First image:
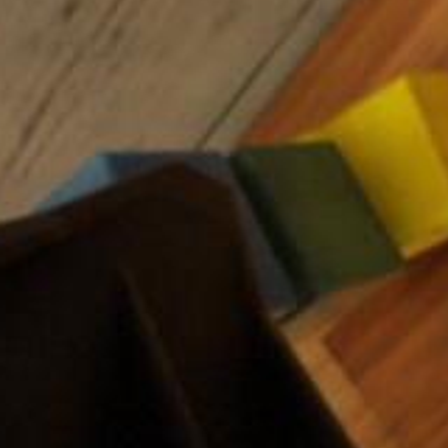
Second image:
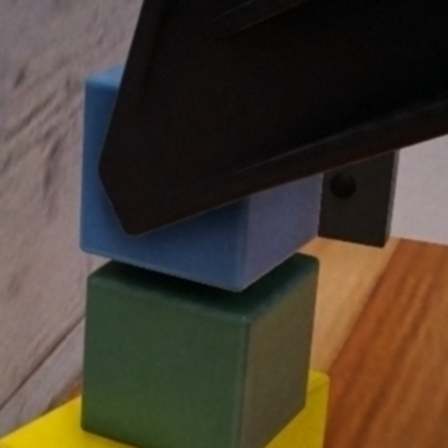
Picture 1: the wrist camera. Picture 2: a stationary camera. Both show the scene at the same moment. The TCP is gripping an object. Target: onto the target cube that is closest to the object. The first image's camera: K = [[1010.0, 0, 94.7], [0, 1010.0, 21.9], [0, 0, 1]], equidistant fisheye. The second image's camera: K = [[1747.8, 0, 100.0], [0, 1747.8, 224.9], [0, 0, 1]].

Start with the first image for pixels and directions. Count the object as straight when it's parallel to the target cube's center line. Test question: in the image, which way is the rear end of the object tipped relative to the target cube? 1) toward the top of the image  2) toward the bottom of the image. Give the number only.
1
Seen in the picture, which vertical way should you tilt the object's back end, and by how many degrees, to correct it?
Down, 1.8°
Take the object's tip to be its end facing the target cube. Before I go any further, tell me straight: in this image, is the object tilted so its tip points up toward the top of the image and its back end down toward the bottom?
No
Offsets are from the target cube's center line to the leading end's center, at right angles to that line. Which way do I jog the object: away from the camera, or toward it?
toward
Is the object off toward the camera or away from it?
away
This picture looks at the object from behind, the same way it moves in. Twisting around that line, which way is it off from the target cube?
Clockwise.
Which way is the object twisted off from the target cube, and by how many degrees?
Clockwise, 1.5°
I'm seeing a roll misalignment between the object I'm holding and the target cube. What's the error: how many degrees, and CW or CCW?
1.5° CW
